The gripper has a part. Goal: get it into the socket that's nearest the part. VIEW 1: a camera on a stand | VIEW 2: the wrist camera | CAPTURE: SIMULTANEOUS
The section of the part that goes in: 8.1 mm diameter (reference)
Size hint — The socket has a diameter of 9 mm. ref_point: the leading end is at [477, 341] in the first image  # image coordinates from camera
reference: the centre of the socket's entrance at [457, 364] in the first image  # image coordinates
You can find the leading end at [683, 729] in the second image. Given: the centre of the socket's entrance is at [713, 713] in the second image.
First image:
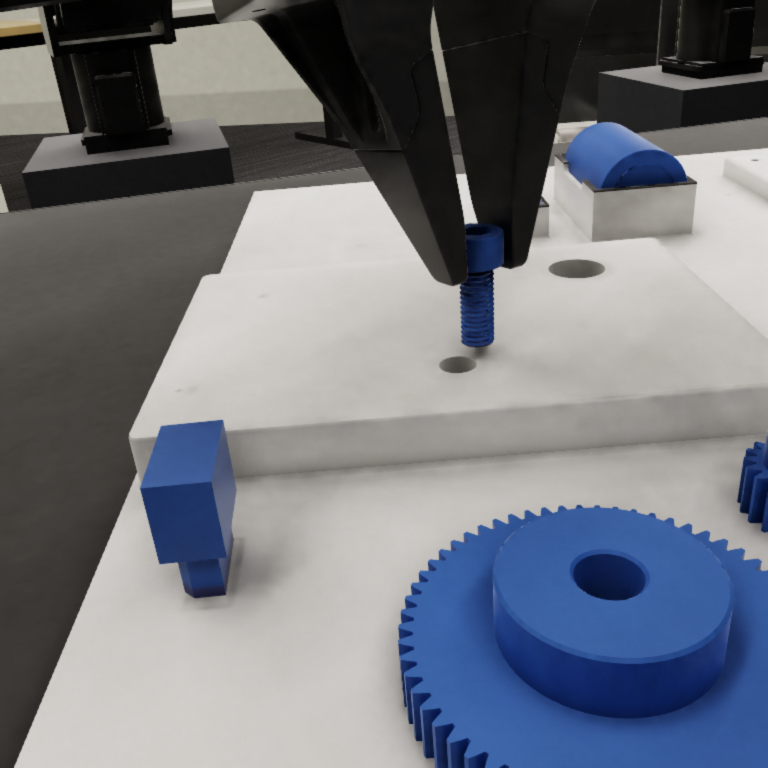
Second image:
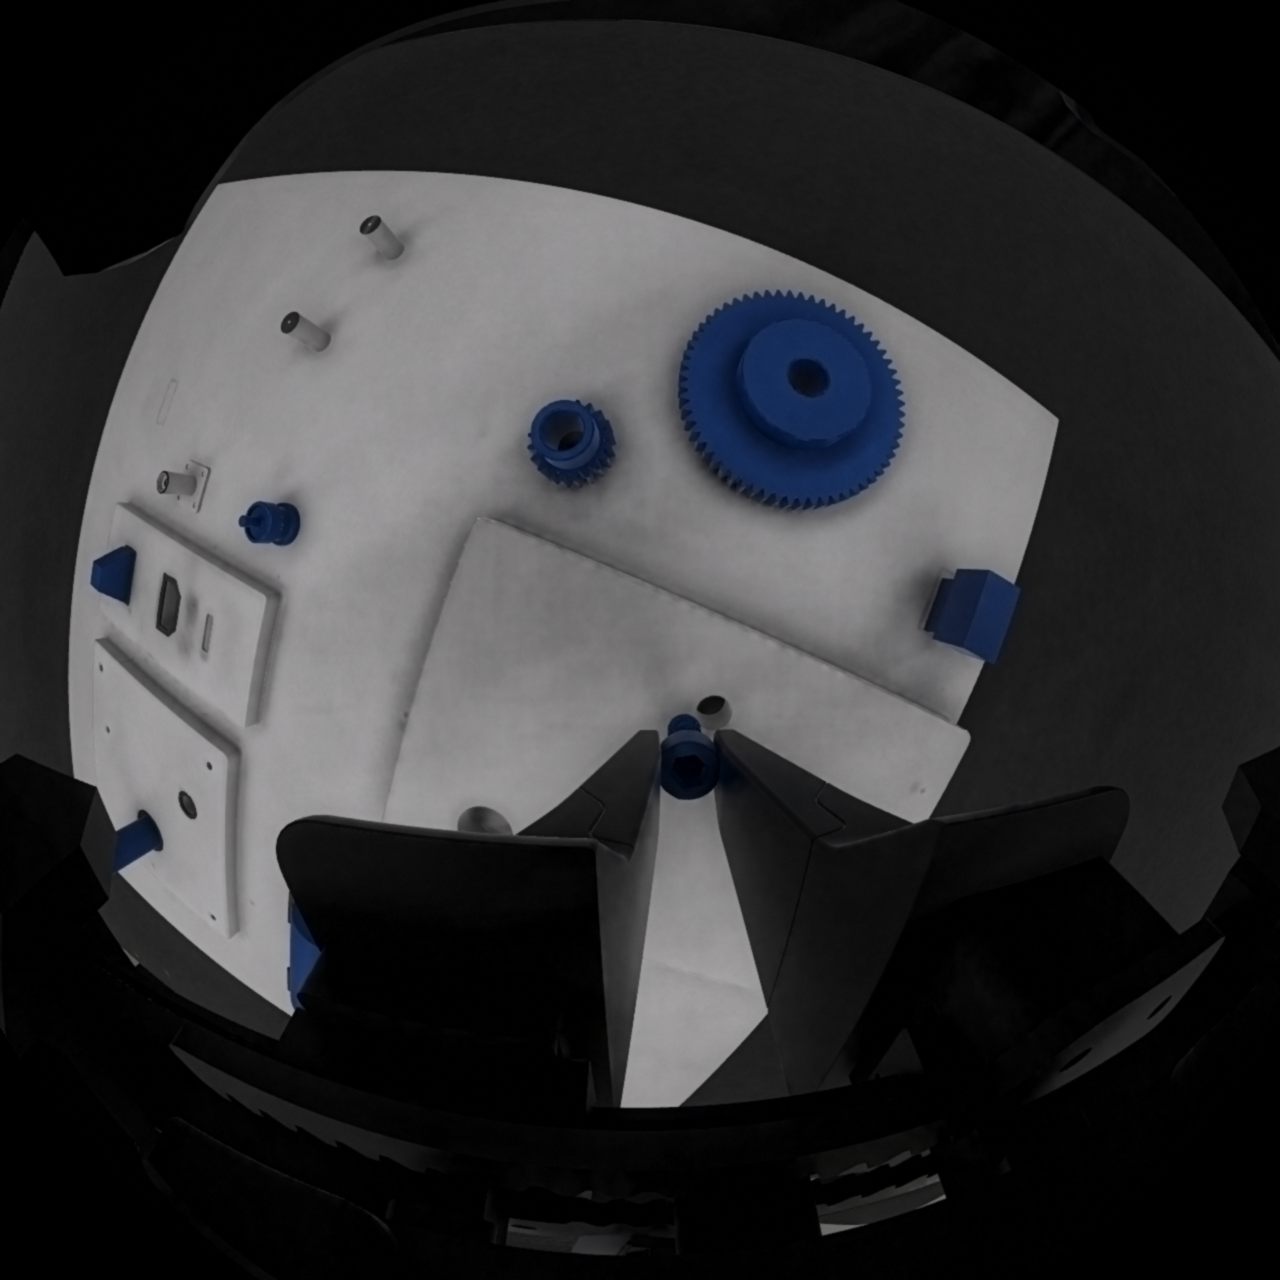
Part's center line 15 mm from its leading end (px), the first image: [476, 284]
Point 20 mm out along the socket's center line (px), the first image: [455, 286]
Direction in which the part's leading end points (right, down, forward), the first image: [0.07, 0.88, 0.46]
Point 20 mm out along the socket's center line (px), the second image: [722, 738]
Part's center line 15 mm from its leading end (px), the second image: [686, 749]
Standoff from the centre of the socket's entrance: 2.8 mm
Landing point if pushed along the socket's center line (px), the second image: [683, 725]
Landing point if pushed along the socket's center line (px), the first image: [478, 351]

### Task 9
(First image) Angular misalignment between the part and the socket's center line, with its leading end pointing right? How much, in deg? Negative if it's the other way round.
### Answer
0

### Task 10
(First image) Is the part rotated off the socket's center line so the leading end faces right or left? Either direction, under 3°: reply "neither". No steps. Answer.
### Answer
neither

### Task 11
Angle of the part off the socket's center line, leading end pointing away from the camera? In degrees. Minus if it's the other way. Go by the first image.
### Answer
0

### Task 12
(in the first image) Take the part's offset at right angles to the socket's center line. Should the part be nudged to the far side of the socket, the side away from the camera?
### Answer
No

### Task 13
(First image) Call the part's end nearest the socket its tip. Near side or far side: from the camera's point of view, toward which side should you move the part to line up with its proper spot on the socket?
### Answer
Near side
